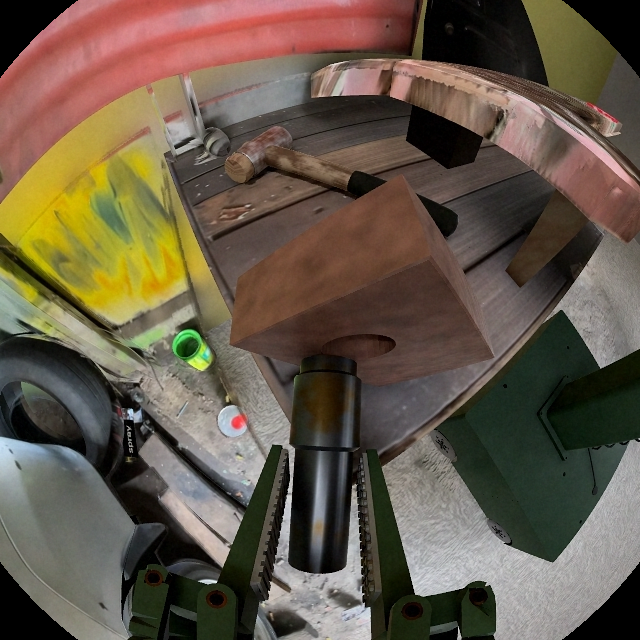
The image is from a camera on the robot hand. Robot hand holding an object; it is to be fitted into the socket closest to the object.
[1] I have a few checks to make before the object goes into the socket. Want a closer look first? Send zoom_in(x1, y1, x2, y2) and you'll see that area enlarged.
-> zoom_in(230, 300, 540, 610)
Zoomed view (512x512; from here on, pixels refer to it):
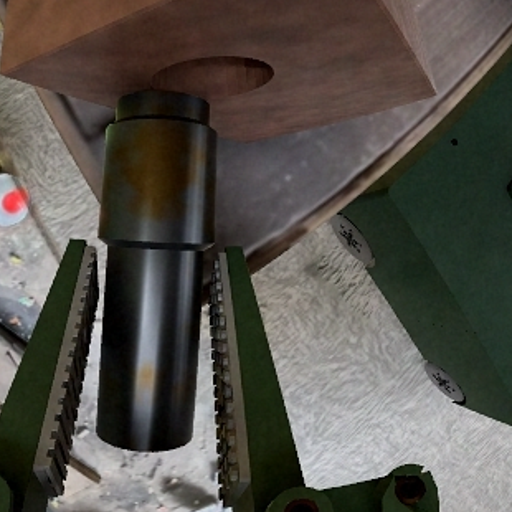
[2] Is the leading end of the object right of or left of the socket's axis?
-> Left
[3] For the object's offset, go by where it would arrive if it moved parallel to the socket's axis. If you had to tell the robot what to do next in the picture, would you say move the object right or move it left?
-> I'd say move it right.
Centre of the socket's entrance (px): x=212, y=80
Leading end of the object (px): x=163, y=99
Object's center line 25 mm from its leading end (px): x=159, y=178
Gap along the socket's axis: 2.6 mm
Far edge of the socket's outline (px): x=210, y=98
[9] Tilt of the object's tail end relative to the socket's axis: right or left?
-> Left
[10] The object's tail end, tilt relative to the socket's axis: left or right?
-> Left
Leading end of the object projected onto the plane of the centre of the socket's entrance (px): x=163, y=92
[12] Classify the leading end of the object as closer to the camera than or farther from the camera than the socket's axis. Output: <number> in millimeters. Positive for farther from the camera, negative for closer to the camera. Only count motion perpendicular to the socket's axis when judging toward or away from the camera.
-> 8.2
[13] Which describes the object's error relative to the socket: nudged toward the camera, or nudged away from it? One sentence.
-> It's nudged away from the camera.
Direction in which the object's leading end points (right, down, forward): [0.06, -0.90, 0.44]
